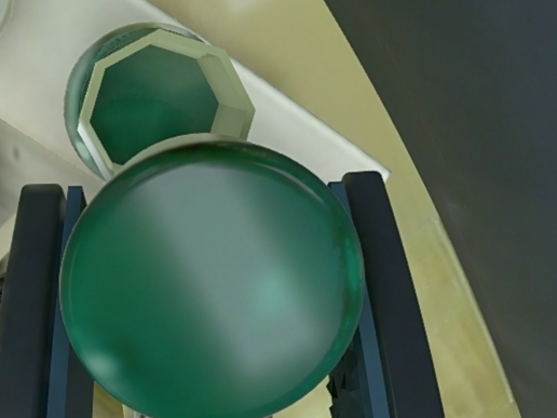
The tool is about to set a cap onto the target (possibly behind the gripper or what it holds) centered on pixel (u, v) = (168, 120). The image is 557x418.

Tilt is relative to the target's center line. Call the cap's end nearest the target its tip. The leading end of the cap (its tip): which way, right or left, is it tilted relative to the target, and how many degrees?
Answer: Right, 8°
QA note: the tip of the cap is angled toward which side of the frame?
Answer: Right
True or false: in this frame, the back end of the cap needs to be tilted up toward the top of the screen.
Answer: False
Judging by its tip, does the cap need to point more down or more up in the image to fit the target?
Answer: up
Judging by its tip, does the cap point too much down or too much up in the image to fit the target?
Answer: down
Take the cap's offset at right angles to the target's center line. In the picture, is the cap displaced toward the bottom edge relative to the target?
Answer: Yes
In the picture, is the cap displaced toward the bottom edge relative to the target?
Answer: Yes
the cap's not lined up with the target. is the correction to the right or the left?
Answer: to the left
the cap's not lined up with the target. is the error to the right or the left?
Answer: to the right
